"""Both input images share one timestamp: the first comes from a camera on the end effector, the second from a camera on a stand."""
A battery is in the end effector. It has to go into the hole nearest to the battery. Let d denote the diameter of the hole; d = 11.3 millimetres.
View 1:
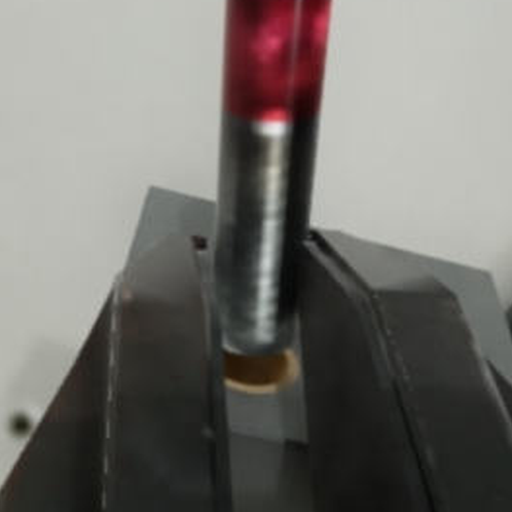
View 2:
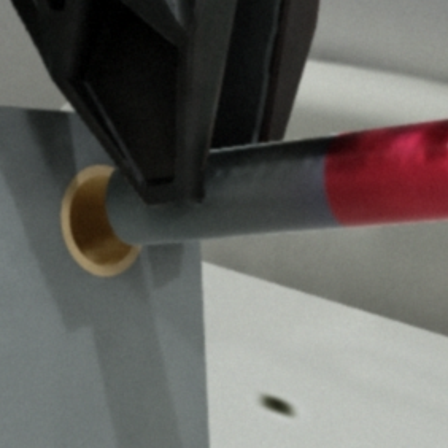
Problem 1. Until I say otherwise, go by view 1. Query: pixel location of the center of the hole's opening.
(244, 355)
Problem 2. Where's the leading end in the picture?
(253, 335)
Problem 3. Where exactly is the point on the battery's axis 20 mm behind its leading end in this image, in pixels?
(265, 182)
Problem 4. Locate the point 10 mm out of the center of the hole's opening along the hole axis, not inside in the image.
(266, 288)
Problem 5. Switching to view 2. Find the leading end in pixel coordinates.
(126, 204)
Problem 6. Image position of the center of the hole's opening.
(104, 220)
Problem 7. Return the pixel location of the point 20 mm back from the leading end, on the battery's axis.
(272, 188)
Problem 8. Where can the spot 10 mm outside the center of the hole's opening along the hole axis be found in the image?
(160, 213)
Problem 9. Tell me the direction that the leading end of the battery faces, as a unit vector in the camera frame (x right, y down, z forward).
[-0.73, 0.05, 0.69]
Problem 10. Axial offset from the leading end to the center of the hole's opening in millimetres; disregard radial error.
4.3 mm
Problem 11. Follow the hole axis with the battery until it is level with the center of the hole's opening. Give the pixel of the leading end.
(102, 207)
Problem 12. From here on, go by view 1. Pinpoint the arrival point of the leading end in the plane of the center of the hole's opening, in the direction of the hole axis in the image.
(244, 363)
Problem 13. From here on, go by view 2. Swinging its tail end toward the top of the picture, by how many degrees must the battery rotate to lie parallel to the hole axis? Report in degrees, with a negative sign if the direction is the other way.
1
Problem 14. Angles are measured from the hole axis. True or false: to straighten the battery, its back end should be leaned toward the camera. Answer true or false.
true
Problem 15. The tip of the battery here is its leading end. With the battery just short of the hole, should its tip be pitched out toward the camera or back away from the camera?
Back away from the camera
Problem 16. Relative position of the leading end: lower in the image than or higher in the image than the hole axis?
higher
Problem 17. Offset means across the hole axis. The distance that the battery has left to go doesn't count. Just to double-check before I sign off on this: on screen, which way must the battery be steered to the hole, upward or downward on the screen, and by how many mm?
Downward, 1.6 mm
